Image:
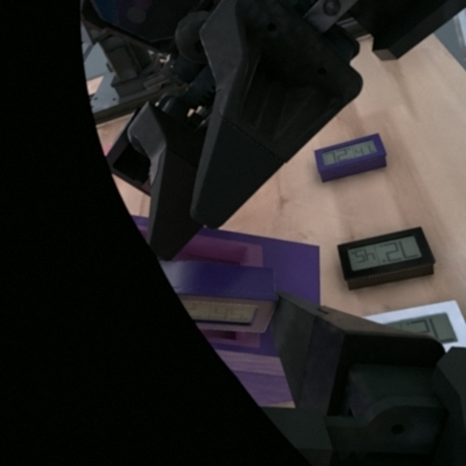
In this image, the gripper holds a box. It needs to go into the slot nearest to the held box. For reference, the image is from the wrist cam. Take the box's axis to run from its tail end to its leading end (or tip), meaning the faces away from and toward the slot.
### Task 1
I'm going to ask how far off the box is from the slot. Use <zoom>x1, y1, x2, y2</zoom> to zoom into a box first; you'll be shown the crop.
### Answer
<zoom>60, 140, 320, 400</zoom>
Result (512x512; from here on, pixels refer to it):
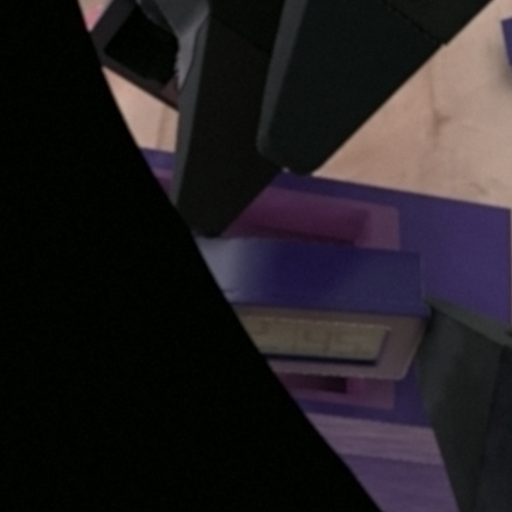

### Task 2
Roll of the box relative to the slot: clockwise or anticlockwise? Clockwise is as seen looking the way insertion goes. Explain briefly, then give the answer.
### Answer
Across its leading end, its midline runs from [142, 330] to [401, 348]
Matched to the slot, that would run from [143, 326] to [401, 352]
So it's rolled about 2° anticlockwise
Answer: Anticlockwise

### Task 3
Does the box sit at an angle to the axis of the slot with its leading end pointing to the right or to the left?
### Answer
Right

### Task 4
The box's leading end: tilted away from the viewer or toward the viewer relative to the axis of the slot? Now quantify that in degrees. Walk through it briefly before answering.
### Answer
Leading end at [273, 339]
30 mm back along its center line: [279, 276]
If it were straight, that would be at [294, 294]
The difference has a component of 11.5 px away from the viewer
At about 4.9 px/mm, that's 11.5 / 4.9 = 2.3 mm
Its tail end leans asin(2.3 / 30) = 4° that way, so its leading end points toward the viewer
Answer: Toward, 4°

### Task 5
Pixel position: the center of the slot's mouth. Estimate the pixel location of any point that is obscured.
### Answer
[239, 342]

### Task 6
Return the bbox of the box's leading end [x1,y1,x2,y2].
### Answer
[136, 300, 401, 379]

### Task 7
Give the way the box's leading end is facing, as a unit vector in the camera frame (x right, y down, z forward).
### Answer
[-0.10, 0.55, 0.83]

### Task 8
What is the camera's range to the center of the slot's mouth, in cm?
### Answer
20.6 cm

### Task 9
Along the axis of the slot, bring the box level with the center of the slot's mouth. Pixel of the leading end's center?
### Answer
[267, 353]
